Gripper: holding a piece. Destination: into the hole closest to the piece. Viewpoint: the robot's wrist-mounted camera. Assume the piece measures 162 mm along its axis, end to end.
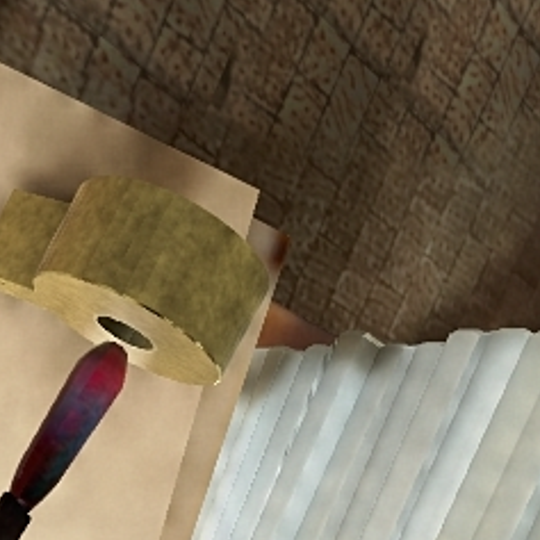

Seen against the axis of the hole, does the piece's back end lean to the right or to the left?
Left

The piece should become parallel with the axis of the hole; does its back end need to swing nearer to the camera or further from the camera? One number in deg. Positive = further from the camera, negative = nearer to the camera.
+23

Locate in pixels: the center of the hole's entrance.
(125, 333)

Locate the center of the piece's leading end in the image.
(113, 352)

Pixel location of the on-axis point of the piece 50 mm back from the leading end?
(37, 475)

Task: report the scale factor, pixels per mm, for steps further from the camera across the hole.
0.8

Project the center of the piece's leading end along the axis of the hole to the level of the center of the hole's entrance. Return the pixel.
(124, 332)

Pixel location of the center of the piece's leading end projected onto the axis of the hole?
(114, 352)

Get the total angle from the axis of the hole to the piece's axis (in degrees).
23°
